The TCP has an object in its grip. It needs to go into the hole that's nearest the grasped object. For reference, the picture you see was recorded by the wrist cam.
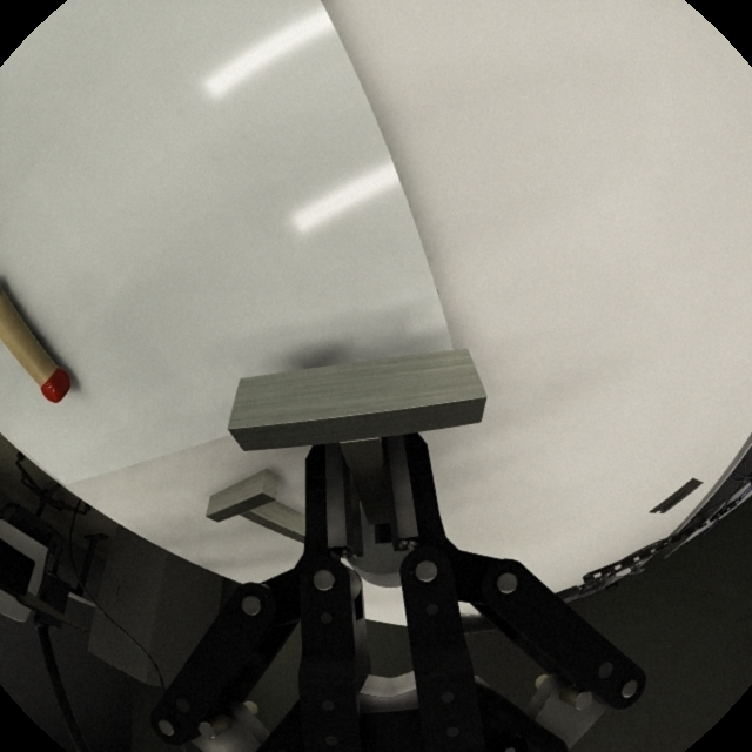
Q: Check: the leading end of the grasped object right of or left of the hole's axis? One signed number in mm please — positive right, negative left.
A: -0.4
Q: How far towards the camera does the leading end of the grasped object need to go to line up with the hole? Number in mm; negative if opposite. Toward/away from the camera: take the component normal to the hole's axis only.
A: -0.6
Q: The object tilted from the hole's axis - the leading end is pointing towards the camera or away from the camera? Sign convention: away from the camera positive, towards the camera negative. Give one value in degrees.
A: 4.4
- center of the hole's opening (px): [386, 524]
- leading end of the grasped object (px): [379, 505]
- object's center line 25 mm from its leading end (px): [372, 476]
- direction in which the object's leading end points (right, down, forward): [0.10, 0.70, 0.71]
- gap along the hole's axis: 22.2 mm
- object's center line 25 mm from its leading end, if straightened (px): [370, 472]
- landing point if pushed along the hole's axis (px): [385, 526]
